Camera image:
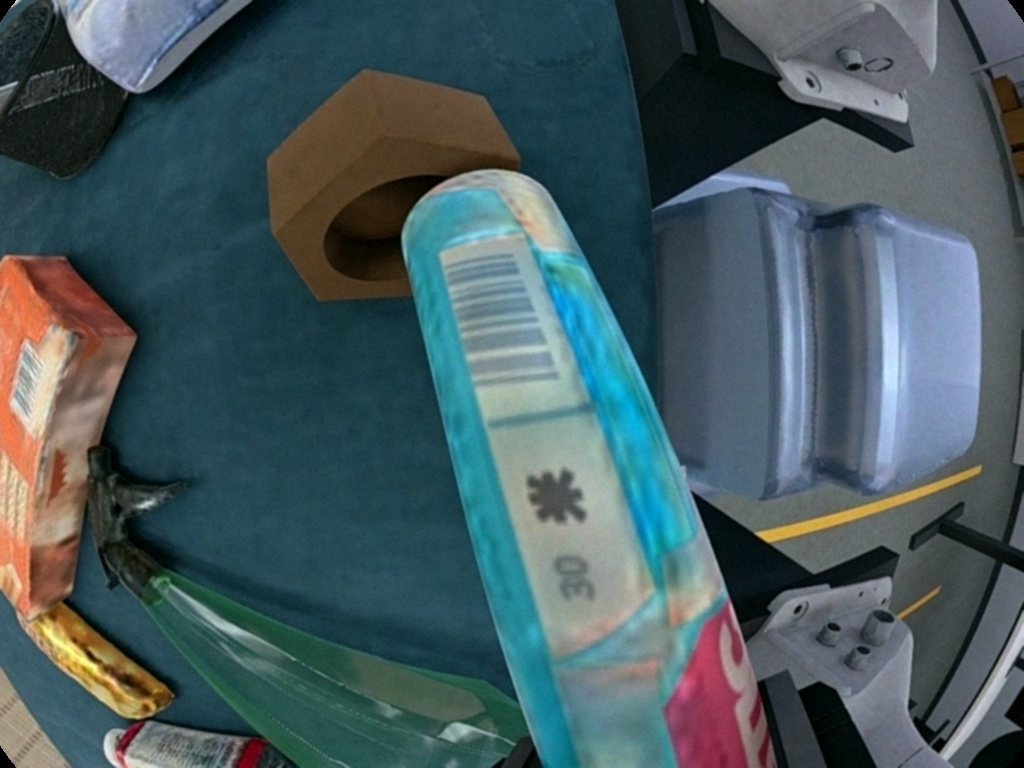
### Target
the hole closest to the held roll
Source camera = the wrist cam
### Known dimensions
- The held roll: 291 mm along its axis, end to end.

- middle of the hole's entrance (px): (406, 234)
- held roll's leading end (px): (479, 228)
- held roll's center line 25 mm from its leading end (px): (501, 289)
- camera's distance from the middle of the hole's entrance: 13.2 cm
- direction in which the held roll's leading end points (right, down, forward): [-0.27, -0.85, 0.45]
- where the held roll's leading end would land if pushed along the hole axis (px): (473, 212)

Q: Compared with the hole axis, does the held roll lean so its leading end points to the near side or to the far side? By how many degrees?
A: 13° to the far side

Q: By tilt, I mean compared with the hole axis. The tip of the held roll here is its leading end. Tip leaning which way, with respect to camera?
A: Away from the camera.

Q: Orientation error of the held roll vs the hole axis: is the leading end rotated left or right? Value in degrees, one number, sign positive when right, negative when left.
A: 4

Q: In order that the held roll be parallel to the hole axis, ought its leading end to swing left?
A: yes

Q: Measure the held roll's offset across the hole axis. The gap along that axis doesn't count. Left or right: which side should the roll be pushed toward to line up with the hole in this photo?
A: left

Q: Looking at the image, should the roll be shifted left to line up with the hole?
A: Yes

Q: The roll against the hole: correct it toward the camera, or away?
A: toward the camera

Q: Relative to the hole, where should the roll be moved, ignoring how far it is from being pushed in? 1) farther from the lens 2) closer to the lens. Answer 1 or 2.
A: 2
